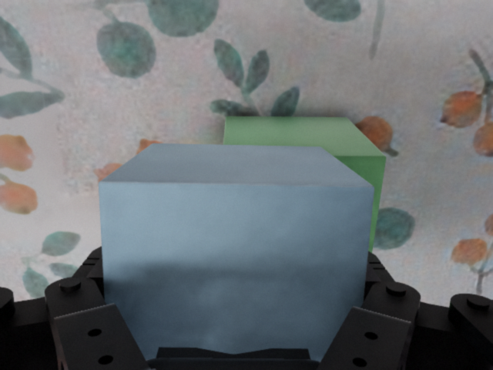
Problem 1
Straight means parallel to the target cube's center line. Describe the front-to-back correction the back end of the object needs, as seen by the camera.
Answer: Leaning away from the camera

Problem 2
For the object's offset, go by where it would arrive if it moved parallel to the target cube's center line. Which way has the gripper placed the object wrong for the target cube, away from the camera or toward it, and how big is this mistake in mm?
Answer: Toward the camera, 10.6 mm.

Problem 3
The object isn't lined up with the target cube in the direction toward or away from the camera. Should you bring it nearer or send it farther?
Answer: Farther

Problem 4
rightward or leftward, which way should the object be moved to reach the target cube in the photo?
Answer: rightward

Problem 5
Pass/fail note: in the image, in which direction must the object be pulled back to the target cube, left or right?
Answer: Right
